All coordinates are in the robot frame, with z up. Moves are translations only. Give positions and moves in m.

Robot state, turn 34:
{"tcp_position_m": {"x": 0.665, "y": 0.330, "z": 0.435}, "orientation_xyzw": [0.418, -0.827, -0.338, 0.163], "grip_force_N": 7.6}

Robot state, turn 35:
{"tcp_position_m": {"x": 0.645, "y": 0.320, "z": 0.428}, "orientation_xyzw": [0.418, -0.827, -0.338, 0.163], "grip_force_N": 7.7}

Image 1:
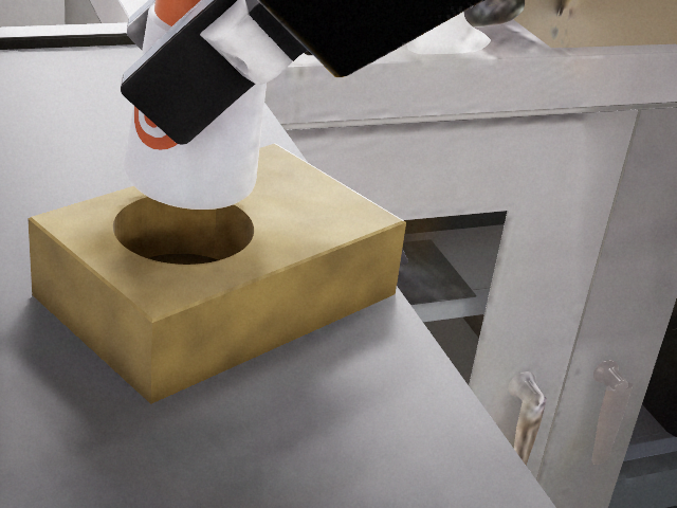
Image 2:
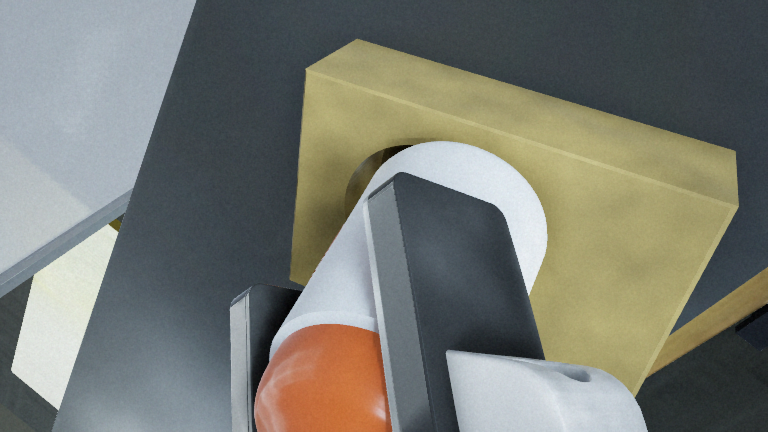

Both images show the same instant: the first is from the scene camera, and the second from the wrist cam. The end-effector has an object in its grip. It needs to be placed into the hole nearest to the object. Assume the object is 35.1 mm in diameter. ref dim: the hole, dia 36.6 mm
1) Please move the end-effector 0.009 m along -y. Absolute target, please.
{"x": 0.645, "y": 0.311, "z": 0.428}
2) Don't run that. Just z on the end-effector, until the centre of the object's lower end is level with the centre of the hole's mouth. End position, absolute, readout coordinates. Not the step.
{"x": 0.645, "y": 0.320, "z": 0.421}
